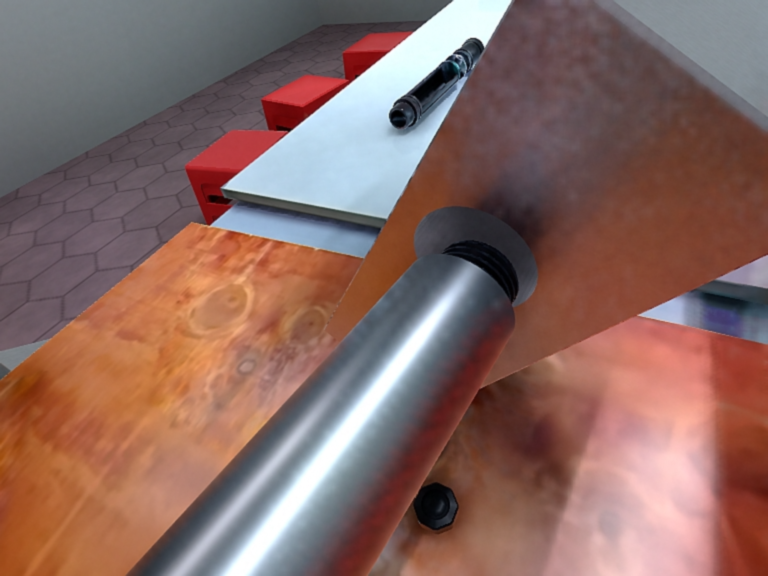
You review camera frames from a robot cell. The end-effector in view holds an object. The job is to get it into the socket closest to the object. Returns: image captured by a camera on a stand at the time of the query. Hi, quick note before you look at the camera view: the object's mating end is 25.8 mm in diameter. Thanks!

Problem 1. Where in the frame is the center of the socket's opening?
[471, 262]
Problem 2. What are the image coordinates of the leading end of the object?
[481, 271]
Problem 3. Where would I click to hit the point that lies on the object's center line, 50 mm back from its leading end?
[347, 449]
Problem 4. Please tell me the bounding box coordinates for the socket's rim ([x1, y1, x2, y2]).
[414, 206, 537, 309]
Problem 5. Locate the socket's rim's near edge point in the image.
[498, 218]
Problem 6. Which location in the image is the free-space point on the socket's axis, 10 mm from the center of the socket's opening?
[453, 290]
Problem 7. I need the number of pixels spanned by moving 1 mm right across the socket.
4.3
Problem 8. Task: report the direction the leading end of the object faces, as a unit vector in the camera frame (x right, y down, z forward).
[0.57, -0.61, 0.56]
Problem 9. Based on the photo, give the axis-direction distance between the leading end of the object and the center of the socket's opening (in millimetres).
2 mm
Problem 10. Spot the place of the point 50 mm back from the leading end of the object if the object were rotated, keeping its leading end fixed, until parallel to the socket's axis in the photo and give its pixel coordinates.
[362, 463]
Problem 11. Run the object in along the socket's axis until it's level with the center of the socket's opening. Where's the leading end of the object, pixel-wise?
[484, 265]
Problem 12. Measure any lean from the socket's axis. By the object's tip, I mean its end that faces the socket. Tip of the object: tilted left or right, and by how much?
Right by 3.7°
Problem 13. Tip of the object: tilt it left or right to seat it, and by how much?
Left by 3.7°
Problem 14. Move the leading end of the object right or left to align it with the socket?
left
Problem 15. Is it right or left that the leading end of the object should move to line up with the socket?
left
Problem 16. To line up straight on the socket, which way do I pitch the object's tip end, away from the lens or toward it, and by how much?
Toward the lens, 1.8°
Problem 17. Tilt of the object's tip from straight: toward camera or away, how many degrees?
Away, 1.8°
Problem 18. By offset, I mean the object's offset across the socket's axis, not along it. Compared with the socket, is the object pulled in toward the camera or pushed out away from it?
Pulled in
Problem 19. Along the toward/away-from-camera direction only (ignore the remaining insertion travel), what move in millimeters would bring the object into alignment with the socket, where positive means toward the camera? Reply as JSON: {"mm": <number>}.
{"mm": -1}
